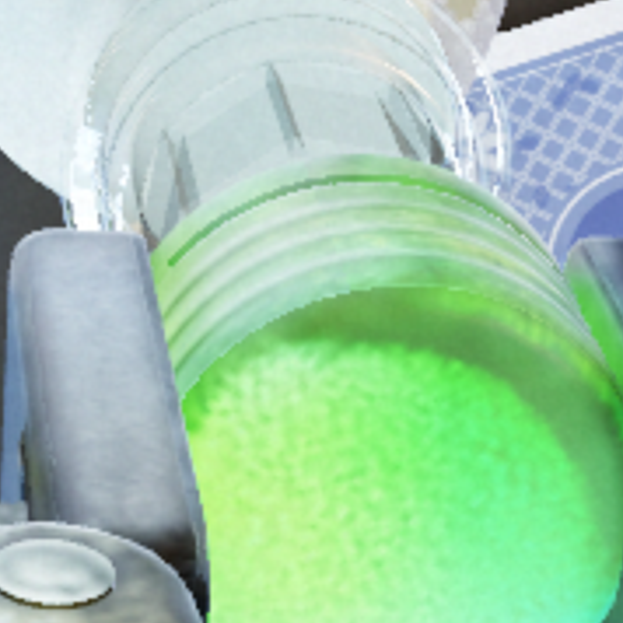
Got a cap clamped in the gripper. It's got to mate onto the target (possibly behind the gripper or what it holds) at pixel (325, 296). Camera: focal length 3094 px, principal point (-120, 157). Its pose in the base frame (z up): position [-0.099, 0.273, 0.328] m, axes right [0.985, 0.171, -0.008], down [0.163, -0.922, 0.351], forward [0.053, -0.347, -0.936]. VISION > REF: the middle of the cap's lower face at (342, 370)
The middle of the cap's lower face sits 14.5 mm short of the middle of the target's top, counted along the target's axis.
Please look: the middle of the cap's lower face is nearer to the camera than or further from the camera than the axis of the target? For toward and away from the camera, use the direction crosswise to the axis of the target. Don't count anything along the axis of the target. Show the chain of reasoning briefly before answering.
Leading end at (342, 370), target at (325, 296)
Gap along the axis ≈ 14.5 mm
Pushed straight on, it lands at (310, 268)
Its miss has a component of 31.3 px nearer to the camera
Scale that way ≈ 15.52 px/mm
Offset = 31.3 / 15.52 = 2.0 mm
Answer: Nearer
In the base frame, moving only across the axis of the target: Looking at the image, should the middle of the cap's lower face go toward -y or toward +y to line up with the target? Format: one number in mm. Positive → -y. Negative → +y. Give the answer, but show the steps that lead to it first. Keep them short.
Move to the right ≈ 0.4 mm, along [0.88, 0.48, 0.00]
Move further from the camera ≈ 2.0 mm, along [0.48, -0.88, 0.00]
y: 0.4 × 0.48 + 2.0 × -0.88 = -1.6 mm
Answer: 1.6
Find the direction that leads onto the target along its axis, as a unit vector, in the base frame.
[0.00, 0.00, -1.00]
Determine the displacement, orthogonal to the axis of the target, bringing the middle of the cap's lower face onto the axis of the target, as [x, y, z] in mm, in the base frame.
[1.3, -1.6, 0.0]
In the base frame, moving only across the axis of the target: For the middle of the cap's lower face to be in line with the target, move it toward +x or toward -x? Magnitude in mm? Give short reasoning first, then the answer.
Move to the right ≈ 0.4 mm, along [0.88, 0.48, 0.00]
Move further from the camera ≈ 2.0 mm, along [0.48, -0.88, 0.00]
x: 0.4 × 0.88 + 2.0 × 0.48 = 1.3 mm
Answer: +x, 1.3 mm
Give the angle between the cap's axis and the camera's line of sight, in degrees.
27°
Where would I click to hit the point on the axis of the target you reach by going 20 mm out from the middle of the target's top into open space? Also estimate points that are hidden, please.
(373, 444)
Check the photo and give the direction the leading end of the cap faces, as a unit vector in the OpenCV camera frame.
[-0.01, -0.36, 0.93]
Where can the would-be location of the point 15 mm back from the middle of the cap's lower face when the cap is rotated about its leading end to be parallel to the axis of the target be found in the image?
(382, 495)
